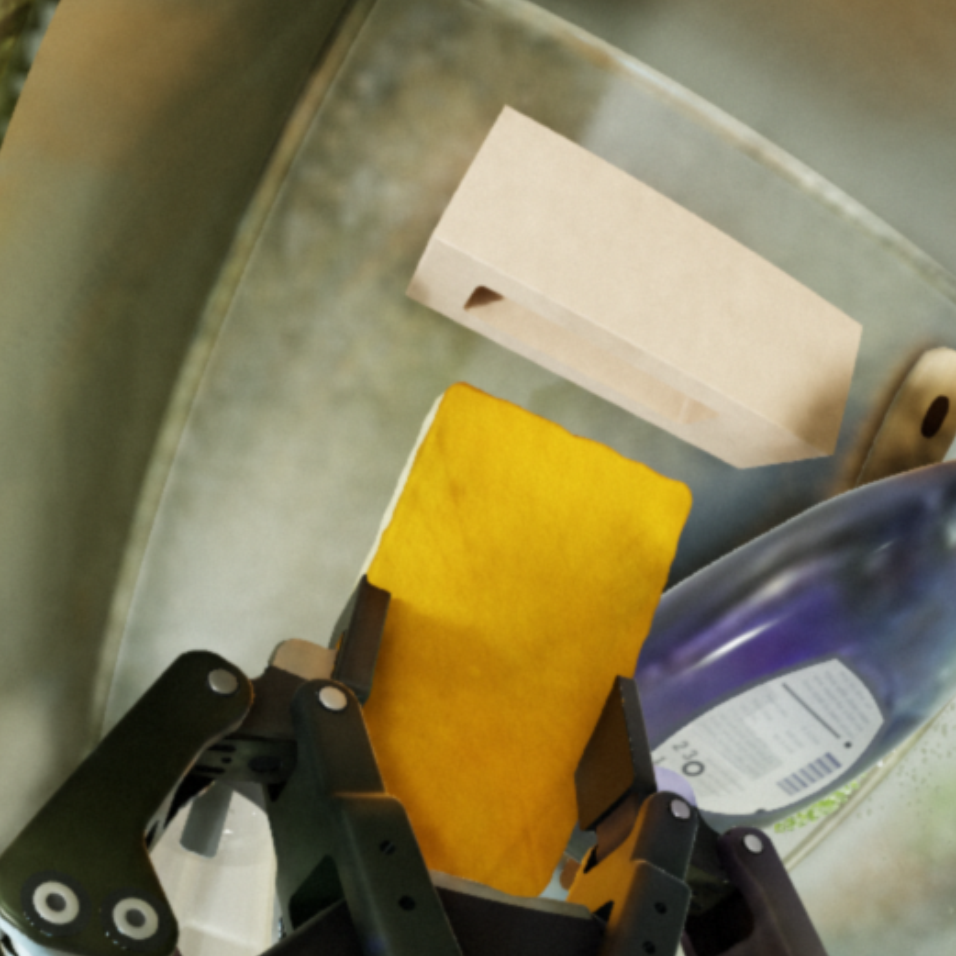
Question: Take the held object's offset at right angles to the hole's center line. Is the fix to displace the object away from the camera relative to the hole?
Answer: No

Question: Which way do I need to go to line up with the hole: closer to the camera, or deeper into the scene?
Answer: Closer to the camera.

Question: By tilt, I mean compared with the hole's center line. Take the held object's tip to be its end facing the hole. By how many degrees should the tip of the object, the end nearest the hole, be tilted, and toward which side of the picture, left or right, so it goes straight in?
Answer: 1.8° to the right

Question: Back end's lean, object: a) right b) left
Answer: a

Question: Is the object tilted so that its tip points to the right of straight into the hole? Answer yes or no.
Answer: no

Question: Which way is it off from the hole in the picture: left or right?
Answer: Right
